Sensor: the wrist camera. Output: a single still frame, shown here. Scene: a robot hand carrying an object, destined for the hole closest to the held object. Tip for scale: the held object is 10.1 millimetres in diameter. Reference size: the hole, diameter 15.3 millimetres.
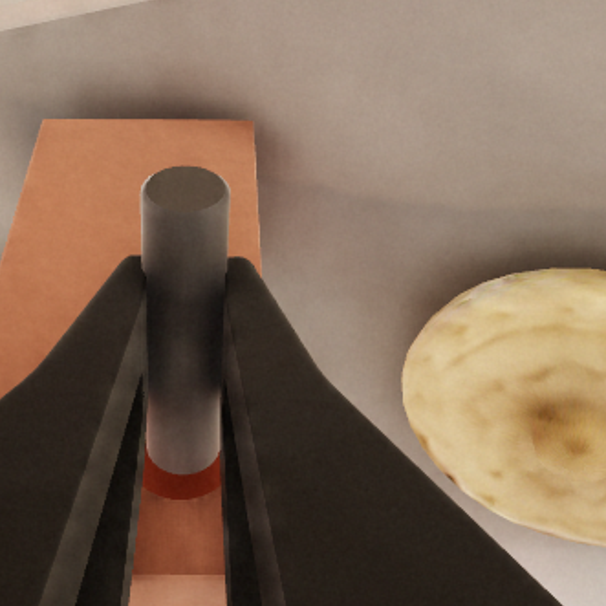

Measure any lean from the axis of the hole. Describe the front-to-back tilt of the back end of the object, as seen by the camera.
Leaning away from the camera

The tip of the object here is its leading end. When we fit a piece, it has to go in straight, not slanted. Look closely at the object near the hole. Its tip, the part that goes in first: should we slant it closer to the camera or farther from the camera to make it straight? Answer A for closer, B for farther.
B

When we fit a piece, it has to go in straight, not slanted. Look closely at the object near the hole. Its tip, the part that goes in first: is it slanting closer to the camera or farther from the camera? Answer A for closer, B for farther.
A

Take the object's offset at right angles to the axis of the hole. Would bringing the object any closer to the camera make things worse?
Yes

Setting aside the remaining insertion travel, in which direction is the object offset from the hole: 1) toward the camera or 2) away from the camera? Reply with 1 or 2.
1
